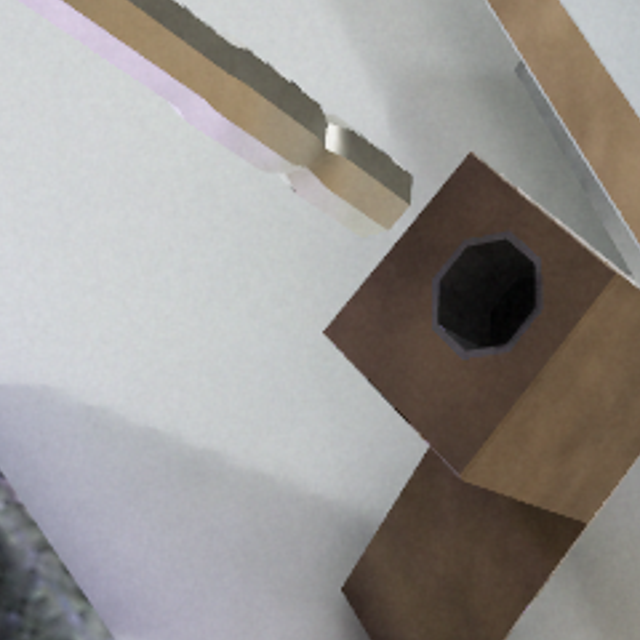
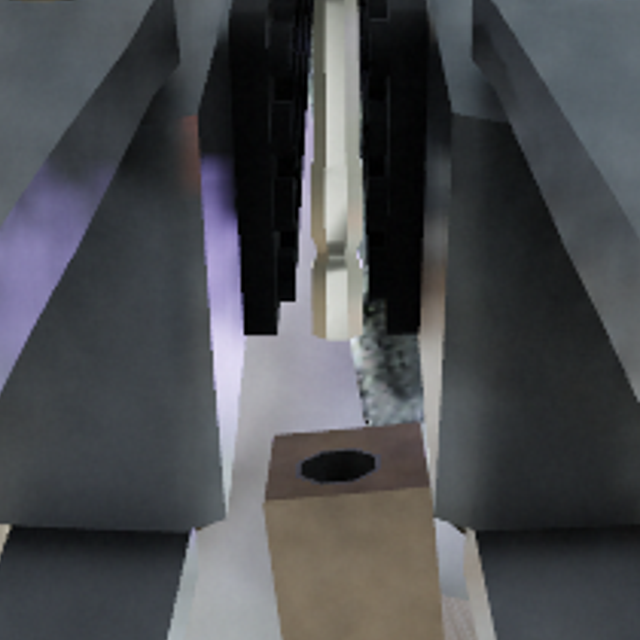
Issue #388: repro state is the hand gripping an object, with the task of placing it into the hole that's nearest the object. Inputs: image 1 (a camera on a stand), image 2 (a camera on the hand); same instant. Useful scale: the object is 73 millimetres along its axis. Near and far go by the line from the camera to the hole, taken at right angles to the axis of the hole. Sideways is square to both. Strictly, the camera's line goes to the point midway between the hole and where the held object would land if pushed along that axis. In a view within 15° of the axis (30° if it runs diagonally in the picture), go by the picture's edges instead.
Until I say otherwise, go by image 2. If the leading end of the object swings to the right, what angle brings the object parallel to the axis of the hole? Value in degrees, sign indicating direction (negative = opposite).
5.2
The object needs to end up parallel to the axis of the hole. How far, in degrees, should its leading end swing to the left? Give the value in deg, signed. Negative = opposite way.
-5.2
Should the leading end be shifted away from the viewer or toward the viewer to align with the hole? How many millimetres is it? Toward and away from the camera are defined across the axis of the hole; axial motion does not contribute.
Away, 1.7 mm
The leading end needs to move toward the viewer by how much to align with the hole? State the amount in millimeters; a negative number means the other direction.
-1.7
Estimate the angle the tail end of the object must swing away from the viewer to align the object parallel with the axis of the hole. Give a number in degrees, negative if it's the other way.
1.4
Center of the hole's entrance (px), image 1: (486, 294)
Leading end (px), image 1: (378, 198)
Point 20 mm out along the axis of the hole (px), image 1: (365, 220)
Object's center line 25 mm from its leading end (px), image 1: (156, 38)
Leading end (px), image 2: (337, 331)
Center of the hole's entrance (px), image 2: (337, 466)
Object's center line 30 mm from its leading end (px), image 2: (335, 79)
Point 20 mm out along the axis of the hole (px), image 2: (321, 314)
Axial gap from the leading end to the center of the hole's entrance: 18.2 mm
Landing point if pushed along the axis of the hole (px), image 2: (352, 470)
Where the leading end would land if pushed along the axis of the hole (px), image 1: (485, 267)
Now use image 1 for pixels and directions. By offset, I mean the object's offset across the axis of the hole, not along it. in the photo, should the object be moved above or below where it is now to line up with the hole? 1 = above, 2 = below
2
